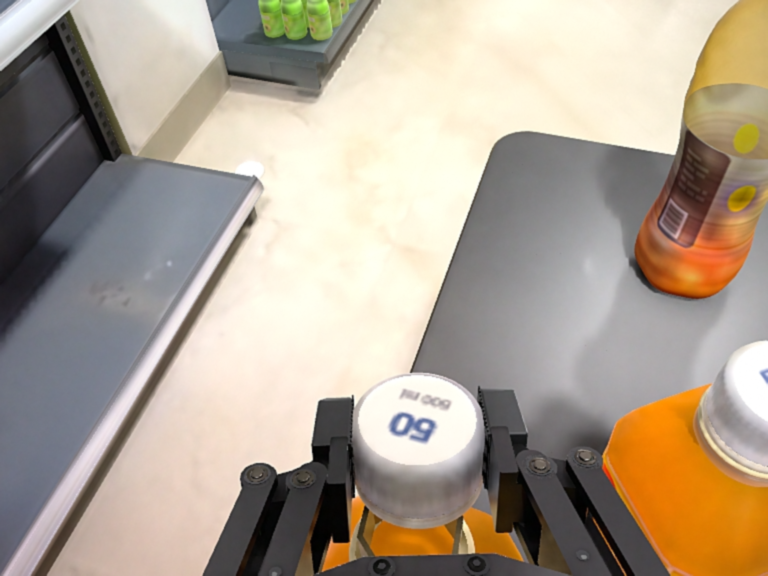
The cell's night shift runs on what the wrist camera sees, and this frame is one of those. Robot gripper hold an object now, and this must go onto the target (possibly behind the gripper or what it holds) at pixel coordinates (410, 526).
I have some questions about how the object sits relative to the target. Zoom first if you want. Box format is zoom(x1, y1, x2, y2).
zoom(240, 246, 570, 576)
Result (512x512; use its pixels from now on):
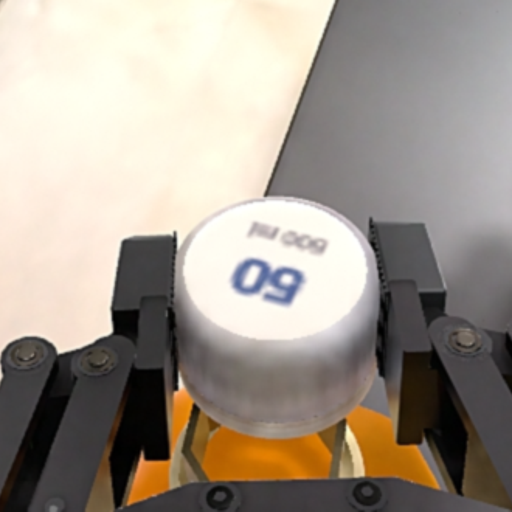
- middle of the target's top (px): [264, 435]

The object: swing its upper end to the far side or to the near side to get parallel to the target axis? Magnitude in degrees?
near side, 13°

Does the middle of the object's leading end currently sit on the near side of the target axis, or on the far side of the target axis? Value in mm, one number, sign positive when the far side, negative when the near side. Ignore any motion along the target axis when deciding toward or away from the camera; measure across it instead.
12.2

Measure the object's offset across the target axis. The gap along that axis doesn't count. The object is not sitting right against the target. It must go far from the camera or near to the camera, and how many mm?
Near to the camera, by 12.2 mm.
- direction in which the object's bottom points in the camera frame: [0.04, 0.79, 0.61]
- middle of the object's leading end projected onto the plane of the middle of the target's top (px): [277, 362]
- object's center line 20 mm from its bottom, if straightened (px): [275, 294]
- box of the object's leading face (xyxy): [177, 275, 377, 439]
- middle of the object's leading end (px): [276, 351]
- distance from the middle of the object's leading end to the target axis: 12.4 mm
